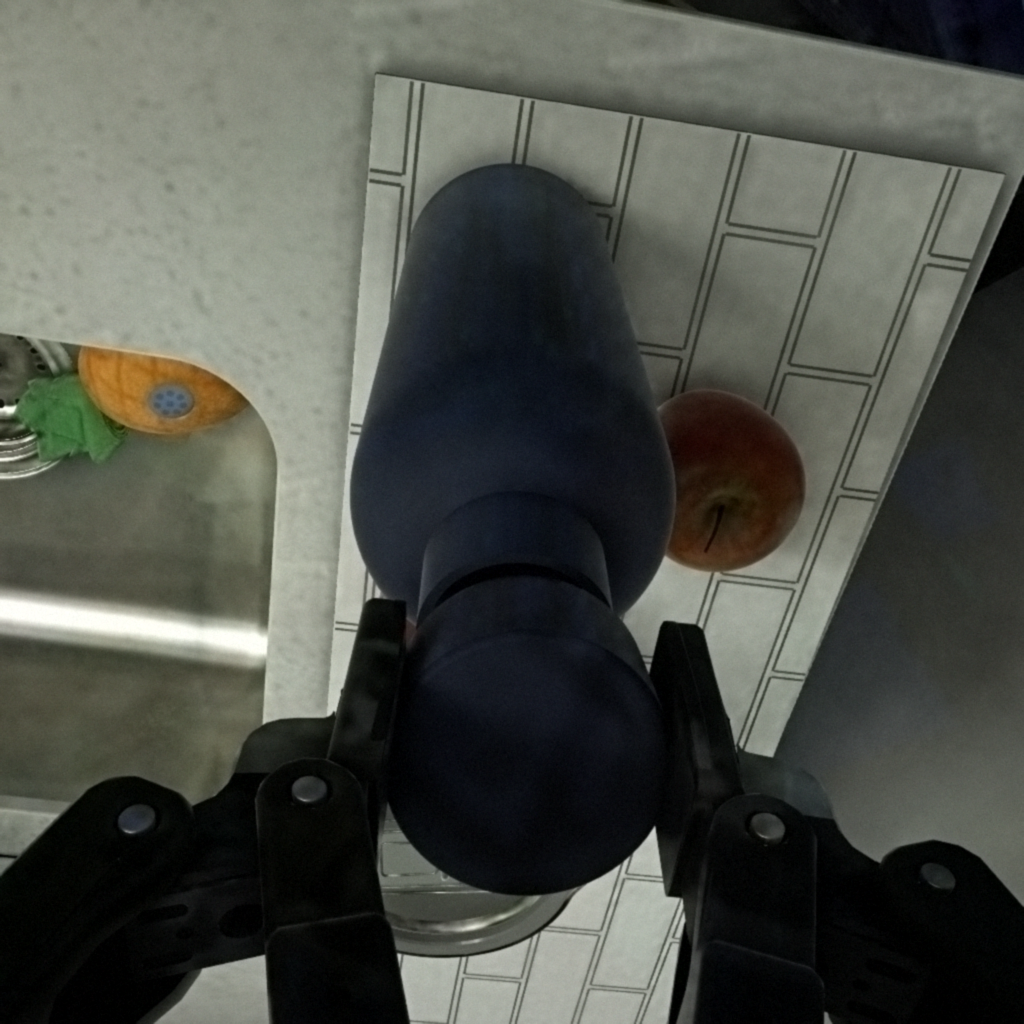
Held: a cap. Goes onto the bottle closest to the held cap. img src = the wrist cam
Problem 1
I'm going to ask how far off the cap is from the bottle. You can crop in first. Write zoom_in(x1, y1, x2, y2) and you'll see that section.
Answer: zoom_in(260, 410, 760, 910)
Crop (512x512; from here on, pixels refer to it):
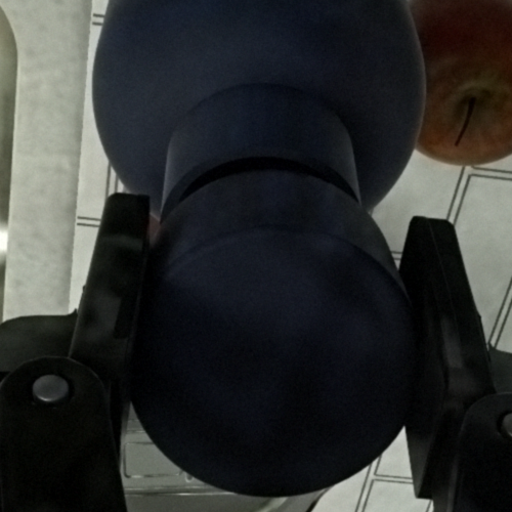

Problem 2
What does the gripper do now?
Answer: Tilt the cap's back end 17.9° further from the camera, pivoting on its leading end. Shift the cap 1 mm to the left. Then guide it straight on.
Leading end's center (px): [268, 288]
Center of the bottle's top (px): [261, 231]
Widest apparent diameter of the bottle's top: 205 px
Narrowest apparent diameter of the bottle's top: 160 px
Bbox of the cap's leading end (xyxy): [140, 167, 395, 403]
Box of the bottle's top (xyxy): [160, 147, 364, 307]
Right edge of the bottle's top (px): [364, 228]
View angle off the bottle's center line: 38.8°
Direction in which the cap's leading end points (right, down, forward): [-0.02, -0.24, 0.97]
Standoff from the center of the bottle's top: 15 mm
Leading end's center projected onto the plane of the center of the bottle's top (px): [266, 233]
